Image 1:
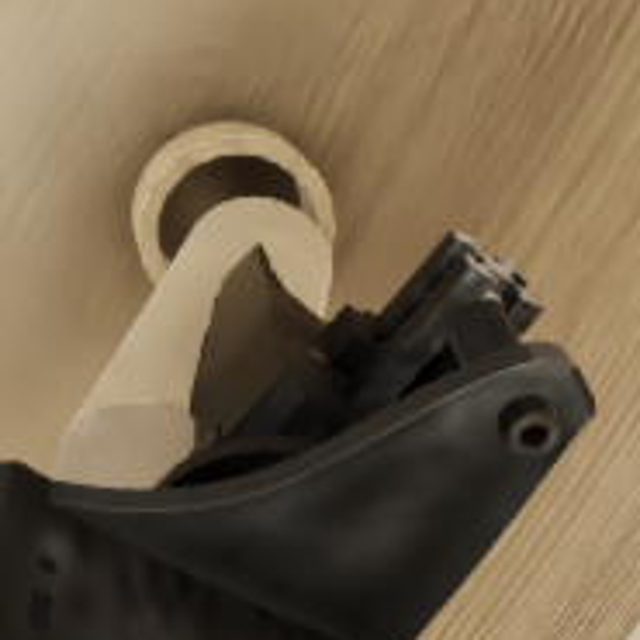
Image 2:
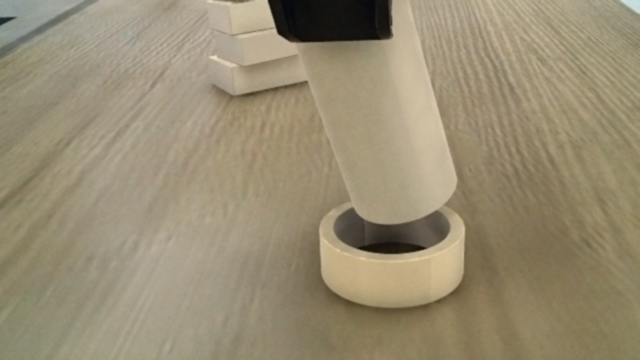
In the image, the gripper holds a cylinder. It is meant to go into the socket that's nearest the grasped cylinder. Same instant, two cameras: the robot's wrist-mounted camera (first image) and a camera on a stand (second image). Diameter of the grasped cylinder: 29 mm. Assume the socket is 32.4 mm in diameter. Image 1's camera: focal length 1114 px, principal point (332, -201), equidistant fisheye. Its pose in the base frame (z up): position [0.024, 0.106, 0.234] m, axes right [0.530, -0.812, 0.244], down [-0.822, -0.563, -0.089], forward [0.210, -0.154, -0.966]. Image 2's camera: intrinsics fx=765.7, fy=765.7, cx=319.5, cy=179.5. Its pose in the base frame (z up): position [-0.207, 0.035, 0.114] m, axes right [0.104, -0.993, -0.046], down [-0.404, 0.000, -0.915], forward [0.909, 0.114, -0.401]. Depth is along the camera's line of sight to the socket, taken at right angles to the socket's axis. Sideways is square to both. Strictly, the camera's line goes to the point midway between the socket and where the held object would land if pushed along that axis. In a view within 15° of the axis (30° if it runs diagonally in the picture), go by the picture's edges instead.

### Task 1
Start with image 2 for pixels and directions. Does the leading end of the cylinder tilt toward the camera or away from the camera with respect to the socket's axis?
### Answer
away
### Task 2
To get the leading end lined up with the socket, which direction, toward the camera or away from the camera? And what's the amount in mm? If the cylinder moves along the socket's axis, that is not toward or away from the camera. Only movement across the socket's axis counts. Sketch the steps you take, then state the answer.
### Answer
Image 2: leading end at (404, 191), socket at (391, 224)
Image 1: leading end at (257, 266), socket at (238, 231)
Let g be the gap along the axis, d the offset away from image 2's camera, and s the offset to the right in image 2
s ≈ 3.7 mm
In image 2 it looks 9.2 mm out along the axis: 0.89 g + 0.46 d = 9.2
In image 1 it looks -0.1 mm across the axis (right is positive): 0.87 d + 0.5 s = -0.1
Solving: g = 11.5 mm, d = -2.2 mm
Answer: away, 2.2 mm
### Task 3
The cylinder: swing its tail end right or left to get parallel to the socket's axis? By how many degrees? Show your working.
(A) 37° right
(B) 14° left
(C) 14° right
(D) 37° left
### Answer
Leading end at (404, 191)
30 mm back along its center line: (374, 97)
If it were straight, that would be at (404, 85)
The difference has a component of 29.6 px left
At about 3.93 px/mm, that's 29.6 / 3.93 = 7.5 mm
Its tail end leans asin(7.5 / 30) = 14° that way, so its leading end points right
Answer: C
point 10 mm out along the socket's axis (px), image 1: (246, 245)
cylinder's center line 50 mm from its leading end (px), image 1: (215, 371)
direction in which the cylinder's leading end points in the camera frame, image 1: [0.06, 0.08, 1.00]
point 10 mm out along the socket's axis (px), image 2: (391, 192)
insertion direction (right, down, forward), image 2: [0.05, 0.91, 0.40]
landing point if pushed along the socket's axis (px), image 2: (404, 228)
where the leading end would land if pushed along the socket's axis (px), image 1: (247, 248)
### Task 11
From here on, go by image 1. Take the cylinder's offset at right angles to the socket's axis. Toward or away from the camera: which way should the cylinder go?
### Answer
Toward the camera
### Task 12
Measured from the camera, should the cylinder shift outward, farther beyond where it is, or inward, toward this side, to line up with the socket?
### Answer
Inward
